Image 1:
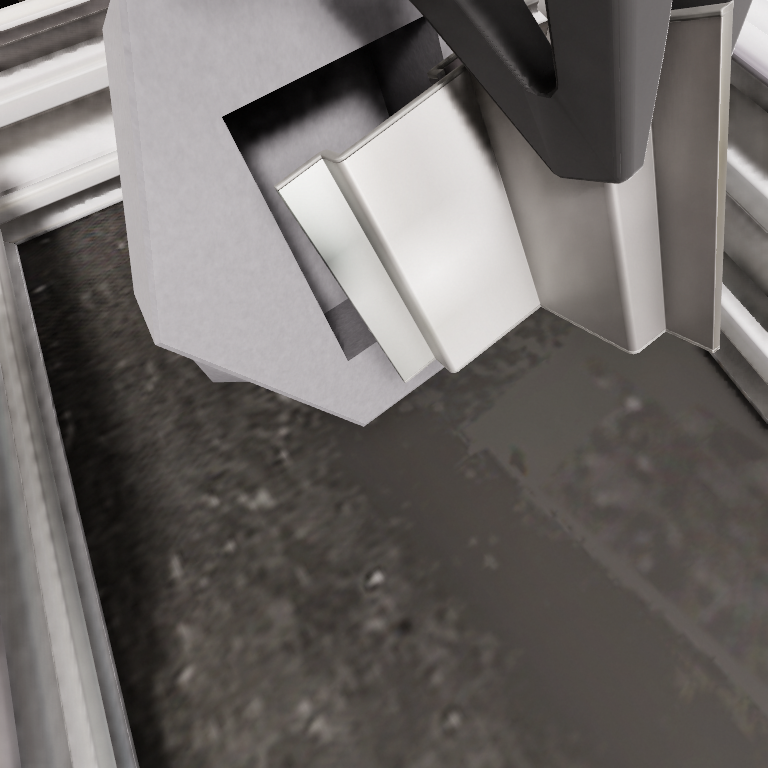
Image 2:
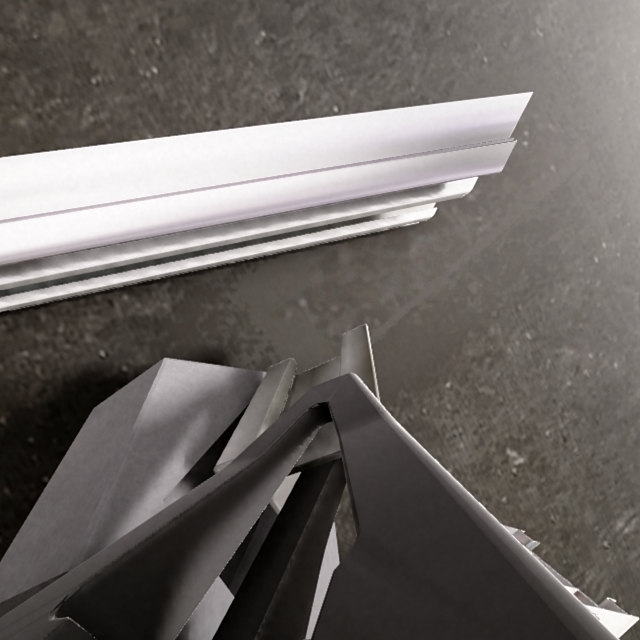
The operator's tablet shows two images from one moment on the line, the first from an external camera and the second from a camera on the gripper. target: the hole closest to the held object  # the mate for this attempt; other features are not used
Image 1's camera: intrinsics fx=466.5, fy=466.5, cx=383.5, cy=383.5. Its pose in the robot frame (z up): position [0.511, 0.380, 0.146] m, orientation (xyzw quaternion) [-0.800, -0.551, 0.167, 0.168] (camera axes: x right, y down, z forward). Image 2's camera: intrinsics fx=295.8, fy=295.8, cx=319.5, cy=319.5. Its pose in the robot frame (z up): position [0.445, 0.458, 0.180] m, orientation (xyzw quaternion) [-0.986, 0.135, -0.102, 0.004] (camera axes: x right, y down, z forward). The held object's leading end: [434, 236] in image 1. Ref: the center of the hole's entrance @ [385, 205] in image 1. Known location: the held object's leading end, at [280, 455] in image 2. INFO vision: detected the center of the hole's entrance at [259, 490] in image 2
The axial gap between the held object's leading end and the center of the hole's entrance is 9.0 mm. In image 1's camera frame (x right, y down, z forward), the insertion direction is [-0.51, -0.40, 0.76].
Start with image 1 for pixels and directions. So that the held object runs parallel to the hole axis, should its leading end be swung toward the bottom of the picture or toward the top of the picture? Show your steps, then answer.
Leading end at [434, 236]
30 mm back along its center line: [520, 278]
If it were straight, that would be at [534, 262]
The difference has a component of 18.9 px toward the bottom of the picture
At about 5.93 px/mm, that's 18.9 / 5.93 = 3.2 mm
Its rear end leans asin(3.2 / 30) = 6° that way, so its leading end points toward the top of the picture
So: down

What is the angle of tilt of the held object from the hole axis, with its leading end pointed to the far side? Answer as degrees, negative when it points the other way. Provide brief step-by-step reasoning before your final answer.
If it were straight, the held object would be seen about 38° from end-on
It's seen about 35° from end-on
Its rear end leans 38 - 35 = 3° to the near side, so its leading end points to the far side
So: +3

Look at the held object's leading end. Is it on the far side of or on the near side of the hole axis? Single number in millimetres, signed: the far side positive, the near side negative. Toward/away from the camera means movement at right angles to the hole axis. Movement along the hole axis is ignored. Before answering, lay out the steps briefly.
Image 1: leading end at [434, 236], hole at [385, 205]
Image 2: leading end at [280, 455], hole at [259, 490]
Let g be the gap along the axis, d the offset away from image 1's camera, and s the offset downward in image 1
s ≈ 3.9 mm
In image 1 it looks 11.9 mm out along the axis: 0.52 g + 0.85 d - 0.03 s = 11.9
In image 2 it looks 10.3 mm out along the axis: 0.78 g + 0.1 d + 0.62 s = 10.3
Solving: g = 9.0 mm, d = 8.6 mm
So: +8.6

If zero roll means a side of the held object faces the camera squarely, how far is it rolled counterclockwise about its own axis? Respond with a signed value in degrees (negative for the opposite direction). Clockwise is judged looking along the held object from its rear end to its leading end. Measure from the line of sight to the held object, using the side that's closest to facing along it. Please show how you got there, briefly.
Across its leading end, its midline runs from [349, 300] to [516, 172]
Square to the camera, that would run from [388, 330] to [486, 126]
So it's rolled about 33° clockwise
So: -33

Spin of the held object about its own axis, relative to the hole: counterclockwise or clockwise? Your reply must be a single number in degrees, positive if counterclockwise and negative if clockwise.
+8

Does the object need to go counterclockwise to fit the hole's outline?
No

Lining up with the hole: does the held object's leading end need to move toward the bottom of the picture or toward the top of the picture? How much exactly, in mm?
up, 3.9 mm
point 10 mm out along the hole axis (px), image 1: [410, 210]
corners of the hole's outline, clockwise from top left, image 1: [221, 117], [432, 11], [490, 262], [348, 361]
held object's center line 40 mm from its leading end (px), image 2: [378, 419]
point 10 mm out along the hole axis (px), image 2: [281, 480]
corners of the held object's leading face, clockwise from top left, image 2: [267, 368], [317, 448], [298, 585], [210, 469]
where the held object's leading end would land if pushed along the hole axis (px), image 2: [261, 464]
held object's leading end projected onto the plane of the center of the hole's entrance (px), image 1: [411, 230]

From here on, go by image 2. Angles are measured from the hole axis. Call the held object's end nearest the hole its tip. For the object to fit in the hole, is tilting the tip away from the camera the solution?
Yes

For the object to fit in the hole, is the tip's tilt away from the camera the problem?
No
